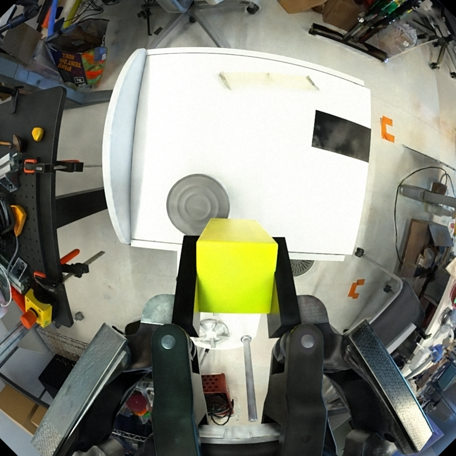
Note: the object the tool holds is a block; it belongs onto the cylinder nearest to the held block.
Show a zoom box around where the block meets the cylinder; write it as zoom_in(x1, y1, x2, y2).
zoom_in(110, 100, 350, 340)
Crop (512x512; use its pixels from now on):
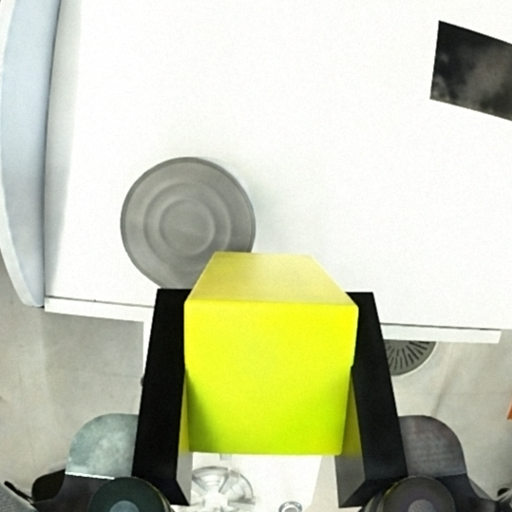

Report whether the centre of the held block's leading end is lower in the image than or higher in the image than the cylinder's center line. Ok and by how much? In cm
lower, 2.00 cm

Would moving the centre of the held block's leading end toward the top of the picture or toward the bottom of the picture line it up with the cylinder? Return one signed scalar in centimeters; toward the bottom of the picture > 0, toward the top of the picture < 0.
-2.00

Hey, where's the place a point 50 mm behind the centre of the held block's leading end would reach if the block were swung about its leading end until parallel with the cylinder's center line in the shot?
[271, 382]

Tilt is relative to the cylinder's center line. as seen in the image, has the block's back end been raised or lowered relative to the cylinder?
it's been raised.

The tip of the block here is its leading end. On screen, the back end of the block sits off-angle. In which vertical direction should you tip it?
Down

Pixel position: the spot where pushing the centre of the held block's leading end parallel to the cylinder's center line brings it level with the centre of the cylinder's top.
[260, 290]

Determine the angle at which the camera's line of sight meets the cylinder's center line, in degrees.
11.9°

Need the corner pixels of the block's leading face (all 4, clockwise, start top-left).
[214, 251], [312, 254], [306, 349], [212, 346]

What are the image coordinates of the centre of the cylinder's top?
[185, 229]

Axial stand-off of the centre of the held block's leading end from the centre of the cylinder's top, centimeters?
Hard to tell when looking along the axis: roughly 0.00 to 1.50 cm. A look from the side would help.

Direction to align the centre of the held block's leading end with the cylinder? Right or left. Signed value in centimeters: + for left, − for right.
2.35

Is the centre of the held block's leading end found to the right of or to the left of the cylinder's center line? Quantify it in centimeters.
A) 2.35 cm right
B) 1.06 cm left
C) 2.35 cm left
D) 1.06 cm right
A

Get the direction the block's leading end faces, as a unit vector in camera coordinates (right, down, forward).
[0.00, -0.18, 0.98]

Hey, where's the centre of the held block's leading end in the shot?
[261, 301]

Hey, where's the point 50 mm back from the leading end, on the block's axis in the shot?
[266, 363]
